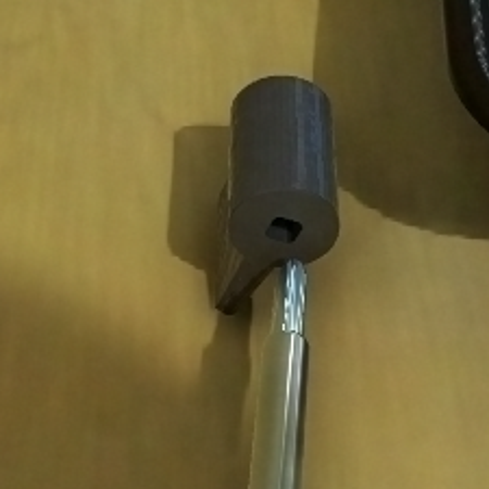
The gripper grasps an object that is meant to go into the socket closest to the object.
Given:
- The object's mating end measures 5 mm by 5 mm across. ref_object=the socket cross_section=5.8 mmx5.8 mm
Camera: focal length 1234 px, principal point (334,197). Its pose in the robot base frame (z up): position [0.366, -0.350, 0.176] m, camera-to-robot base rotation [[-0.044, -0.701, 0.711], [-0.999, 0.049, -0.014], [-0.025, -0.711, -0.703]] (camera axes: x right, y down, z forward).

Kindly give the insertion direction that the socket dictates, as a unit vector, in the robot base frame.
[1.00, 0.00, 0.00]
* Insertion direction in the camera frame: [-0.04, -0.70, 0.71]
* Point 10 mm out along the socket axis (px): (284,272)
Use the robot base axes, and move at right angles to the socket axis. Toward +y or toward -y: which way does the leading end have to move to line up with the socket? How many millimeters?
1.3 mm +y
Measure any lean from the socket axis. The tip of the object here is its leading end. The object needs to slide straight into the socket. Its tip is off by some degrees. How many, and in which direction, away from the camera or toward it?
5.2 degrees, away from the camera.
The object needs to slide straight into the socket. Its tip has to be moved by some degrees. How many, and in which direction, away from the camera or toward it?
5.2 degrees, toward the camera.
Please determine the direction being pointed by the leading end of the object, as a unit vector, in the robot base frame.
[0.99, -0.07, -0.09]
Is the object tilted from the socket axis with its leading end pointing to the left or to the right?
Right
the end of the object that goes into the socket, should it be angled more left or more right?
left
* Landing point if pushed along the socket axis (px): (292,247)
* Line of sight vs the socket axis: 46.1°
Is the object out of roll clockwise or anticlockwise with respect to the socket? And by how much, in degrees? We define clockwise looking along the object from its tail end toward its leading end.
4.1° anticlockwise
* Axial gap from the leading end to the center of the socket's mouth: 2.6 mm
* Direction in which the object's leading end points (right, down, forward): [0.03, -0.63, 0.77]
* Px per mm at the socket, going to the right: 5.6
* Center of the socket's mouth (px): (283,230)
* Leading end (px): (293,258)
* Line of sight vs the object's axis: 42.3°
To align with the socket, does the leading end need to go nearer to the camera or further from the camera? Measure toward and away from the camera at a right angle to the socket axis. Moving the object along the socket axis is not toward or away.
Nearer
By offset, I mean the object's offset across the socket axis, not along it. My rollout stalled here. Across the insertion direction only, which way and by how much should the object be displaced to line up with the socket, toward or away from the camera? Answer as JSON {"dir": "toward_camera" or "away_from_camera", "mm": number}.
{"dir": "toward_camera", "mm": 4.5}
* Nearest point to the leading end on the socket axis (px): (284,240)
